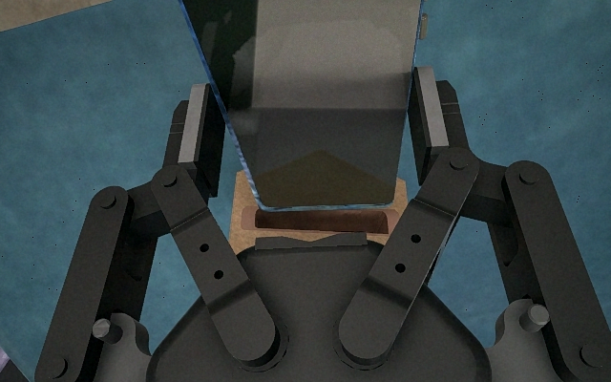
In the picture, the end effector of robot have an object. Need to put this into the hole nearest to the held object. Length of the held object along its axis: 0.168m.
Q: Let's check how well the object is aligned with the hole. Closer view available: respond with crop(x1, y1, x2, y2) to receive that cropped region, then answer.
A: crop(170, 0, 520, 350)
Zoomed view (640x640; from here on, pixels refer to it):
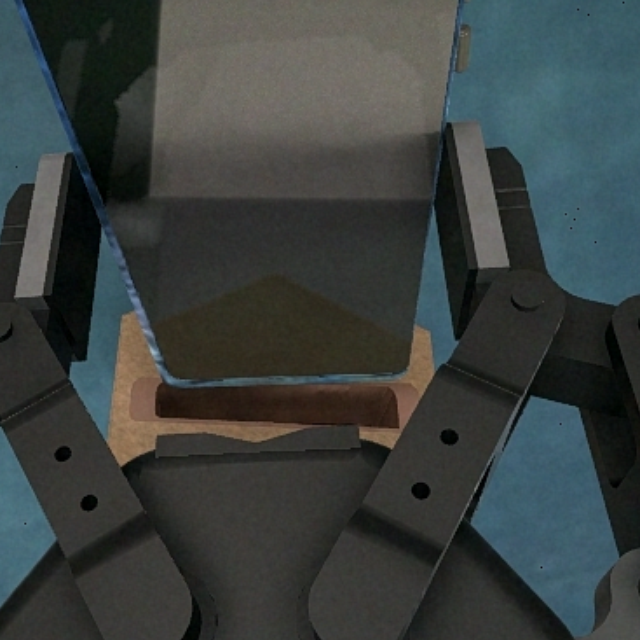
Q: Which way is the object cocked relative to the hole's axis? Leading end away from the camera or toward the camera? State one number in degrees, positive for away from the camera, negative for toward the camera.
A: 2
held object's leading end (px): (283, 373)
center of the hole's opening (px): (277, 401)
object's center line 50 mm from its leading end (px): (271, 271)
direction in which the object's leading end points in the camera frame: [0.10, 0.52, 0.85]
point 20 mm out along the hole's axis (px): (284, 369)
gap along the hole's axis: 18.9 mm
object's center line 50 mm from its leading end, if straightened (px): (305, 270)
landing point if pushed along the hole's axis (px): (277, 403)
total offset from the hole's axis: 0.6 mm
